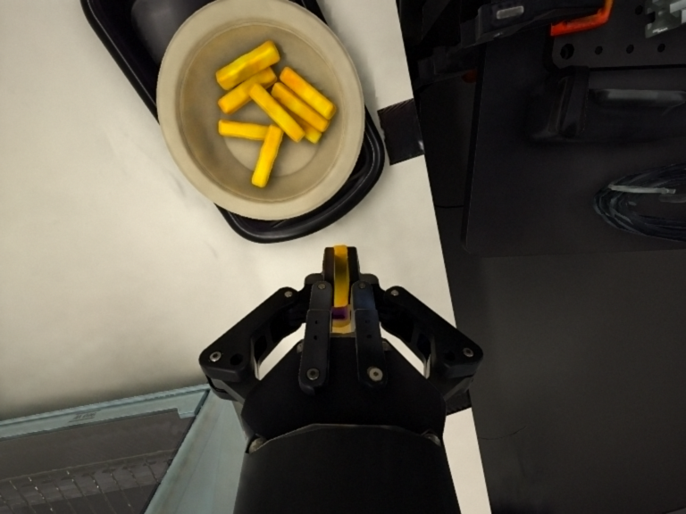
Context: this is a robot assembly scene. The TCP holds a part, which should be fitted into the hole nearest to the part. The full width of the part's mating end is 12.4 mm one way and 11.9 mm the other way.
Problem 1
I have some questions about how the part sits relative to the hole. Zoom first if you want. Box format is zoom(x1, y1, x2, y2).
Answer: zoom(290, 250, 400, 360)
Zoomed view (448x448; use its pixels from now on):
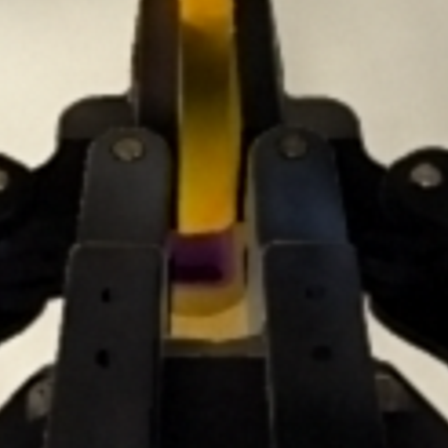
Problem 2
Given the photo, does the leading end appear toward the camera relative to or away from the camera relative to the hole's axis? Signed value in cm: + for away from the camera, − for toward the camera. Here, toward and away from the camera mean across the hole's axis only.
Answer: -0.51
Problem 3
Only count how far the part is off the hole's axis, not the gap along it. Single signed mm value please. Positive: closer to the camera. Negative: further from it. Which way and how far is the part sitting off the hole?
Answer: 5.1
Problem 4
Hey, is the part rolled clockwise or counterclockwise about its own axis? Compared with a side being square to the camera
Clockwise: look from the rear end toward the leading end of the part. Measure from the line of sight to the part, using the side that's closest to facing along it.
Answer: counterclockwise
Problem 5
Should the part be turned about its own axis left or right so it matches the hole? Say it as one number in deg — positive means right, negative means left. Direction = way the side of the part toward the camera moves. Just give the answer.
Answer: -7
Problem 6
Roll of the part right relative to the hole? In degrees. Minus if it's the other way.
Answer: 7
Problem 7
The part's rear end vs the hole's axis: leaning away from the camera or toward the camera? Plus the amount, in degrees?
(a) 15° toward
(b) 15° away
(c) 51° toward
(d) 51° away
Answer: b
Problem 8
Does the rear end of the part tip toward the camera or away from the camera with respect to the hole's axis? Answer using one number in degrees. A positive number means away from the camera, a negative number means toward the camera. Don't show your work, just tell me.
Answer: 15
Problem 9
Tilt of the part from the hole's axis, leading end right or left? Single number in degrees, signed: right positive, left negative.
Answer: 1
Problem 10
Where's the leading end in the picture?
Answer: (199, 216)
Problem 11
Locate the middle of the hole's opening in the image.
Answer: (194, 253)
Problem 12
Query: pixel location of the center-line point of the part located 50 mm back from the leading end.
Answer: (205, 10)
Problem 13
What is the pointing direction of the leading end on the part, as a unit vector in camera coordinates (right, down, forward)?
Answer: [-0.03, 0.79, 0.61]
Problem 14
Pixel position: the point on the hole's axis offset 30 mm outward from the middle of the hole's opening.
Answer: (197, 182)
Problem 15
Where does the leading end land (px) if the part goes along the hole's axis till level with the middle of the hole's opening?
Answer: (196, 275)
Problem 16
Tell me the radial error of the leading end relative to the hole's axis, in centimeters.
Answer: 0.52 cm
